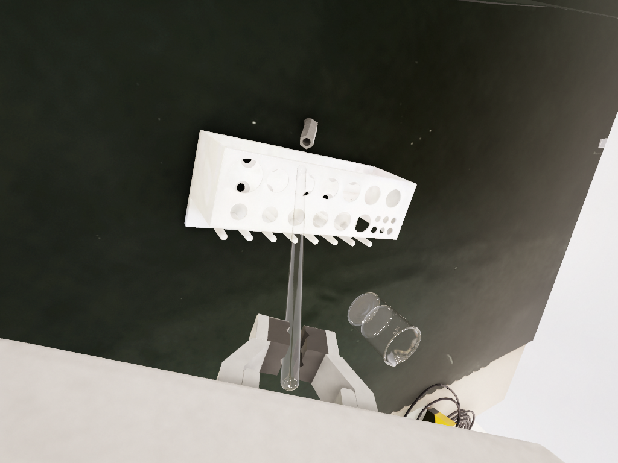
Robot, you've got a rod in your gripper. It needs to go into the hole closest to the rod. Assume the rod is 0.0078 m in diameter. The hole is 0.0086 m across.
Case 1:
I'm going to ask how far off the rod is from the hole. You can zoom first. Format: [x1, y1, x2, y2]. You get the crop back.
[260, 100, 360, 200]
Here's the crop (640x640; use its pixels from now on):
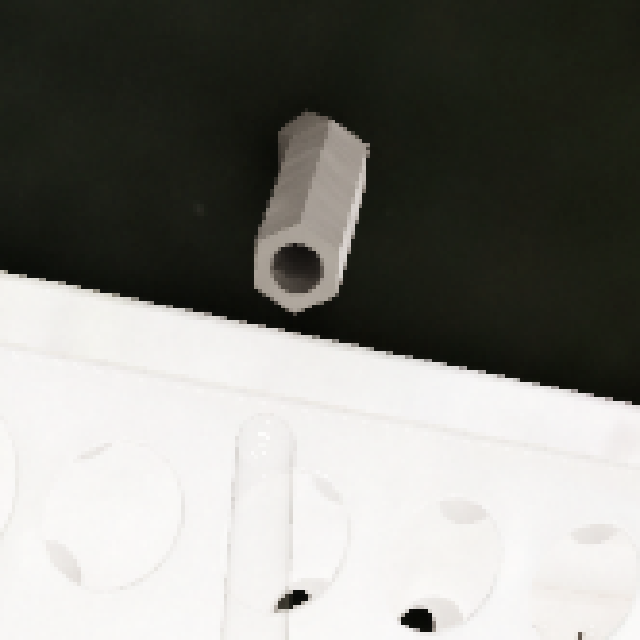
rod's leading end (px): (266, 432)
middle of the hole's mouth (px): (296, 268)
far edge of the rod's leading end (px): (259, 455)
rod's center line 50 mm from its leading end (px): (255, 621)
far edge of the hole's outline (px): (289, 293)
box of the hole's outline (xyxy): [270, 243, 323, 294]
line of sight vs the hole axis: 23.3°
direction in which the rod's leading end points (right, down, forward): [0.01, -0.58, 0.81]
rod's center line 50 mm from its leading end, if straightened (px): (211, 626)
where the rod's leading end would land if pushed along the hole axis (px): (322, 232)
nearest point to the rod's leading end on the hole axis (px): (236, 472)
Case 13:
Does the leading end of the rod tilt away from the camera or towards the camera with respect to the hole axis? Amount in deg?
away, 2.4°
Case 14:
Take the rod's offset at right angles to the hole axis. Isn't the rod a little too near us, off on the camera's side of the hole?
Yes
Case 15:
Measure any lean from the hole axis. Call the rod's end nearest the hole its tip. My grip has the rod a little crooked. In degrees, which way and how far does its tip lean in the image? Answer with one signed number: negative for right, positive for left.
5.4°
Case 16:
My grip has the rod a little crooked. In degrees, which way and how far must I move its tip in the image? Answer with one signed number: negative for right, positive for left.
-5.4°
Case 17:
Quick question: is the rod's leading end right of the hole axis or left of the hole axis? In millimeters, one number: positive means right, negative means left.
2.3
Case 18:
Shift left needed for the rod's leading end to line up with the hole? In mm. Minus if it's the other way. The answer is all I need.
2.3
